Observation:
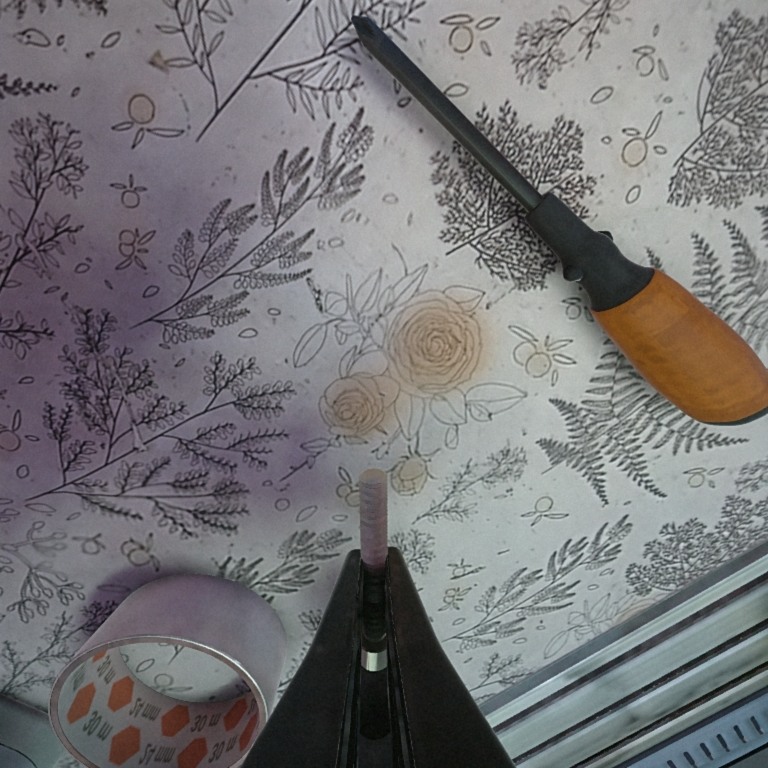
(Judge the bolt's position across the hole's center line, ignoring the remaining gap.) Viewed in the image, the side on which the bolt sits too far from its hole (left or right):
Right
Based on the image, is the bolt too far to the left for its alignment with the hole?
No
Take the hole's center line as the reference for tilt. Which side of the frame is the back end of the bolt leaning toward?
Right
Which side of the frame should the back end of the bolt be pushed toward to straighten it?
Left
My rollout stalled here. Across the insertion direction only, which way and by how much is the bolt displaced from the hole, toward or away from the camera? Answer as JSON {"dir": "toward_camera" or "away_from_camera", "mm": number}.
{"dir": "away_from_camera", "mm": 5}
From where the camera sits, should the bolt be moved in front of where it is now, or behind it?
in front
